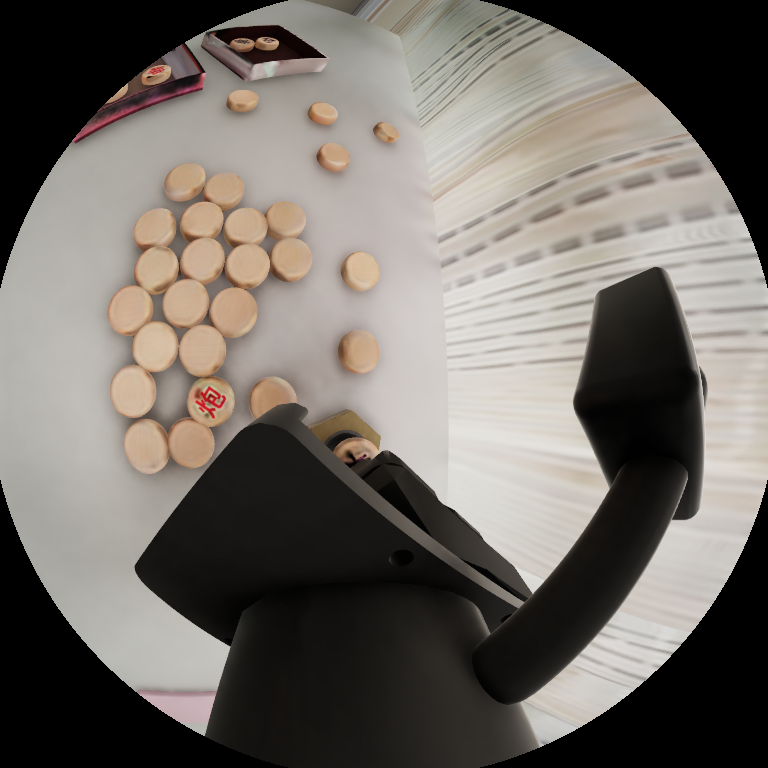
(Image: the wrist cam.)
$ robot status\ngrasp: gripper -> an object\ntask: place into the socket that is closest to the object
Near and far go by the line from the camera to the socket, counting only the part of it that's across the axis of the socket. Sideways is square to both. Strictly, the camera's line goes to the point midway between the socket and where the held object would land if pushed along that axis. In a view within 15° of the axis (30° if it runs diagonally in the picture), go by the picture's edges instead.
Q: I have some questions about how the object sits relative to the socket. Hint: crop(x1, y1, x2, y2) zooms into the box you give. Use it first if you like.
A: crop(290, 400, 390, 500)
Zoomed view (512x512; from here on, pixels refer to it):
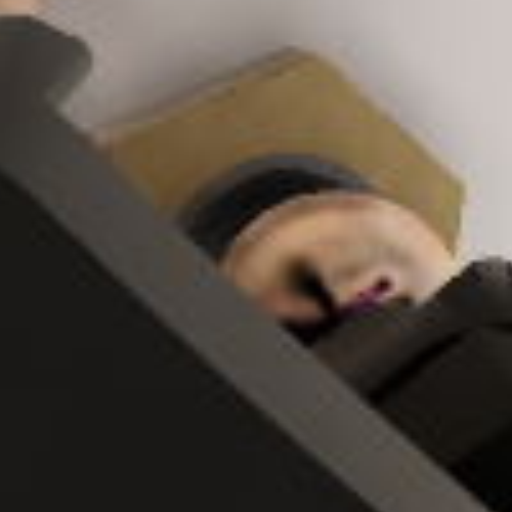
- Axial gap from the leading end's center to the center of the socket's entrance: 11.4 mm
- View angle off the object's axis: 17.5°
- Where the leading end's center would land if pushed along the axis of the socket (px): [285, 281]
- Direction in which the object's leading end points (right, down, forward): [-0.29, 0.03, 0.96]
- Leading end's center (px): [330, 303]
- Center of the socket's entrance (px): [283, 283]

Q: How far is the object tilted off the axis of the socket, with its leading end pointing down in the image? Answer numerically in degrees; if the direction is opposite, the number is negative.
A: -7.6

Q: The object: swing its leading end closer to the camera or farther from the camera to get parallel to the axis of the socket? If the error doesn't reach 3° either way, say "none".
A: Closer

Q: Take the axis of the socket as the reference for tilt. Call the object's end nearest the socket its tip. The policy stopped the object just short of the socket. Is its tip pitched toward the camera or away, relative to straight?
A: Its tip is pitched away from the camera.
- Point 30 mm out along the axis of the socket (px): [414, 345]
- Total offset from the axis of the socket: 0.3 mm
